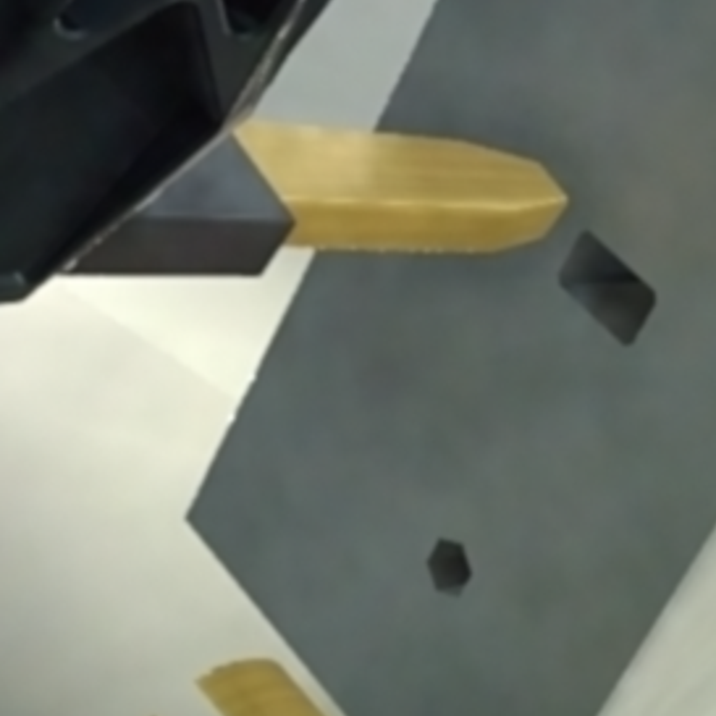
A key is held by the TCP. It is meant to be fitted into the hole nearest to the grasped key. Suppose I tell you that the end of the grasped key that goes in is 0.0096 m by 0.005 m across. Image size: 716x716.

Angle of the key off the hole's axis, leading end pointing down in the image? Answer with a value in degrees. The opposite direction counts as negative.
1.2
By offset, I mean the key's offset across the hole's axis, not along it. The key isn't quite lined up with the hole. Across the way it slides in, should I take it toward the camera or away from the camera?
toward
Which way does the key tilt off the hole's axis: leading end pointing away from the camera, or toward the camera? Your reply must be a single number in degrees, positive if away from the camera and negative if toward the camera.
1.0
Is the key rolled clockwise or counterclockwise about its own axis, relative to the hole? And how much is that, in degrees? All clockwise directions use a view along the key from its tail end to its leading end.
clockwise, 7.9 degrees
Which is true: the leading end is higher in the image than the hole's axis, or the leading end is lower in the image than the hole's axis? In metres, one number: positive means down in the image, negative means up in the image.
-0.0079
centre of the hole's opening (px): (606, 287)
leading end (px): (541, 200)
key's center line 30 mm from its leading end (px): (280, 184)
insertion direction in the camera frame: [0.56, -0.02, 0.83]
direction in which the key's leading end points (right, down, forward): [0.54, 0.00, 0.84]
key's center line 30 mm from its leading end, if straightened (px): (276, 193)
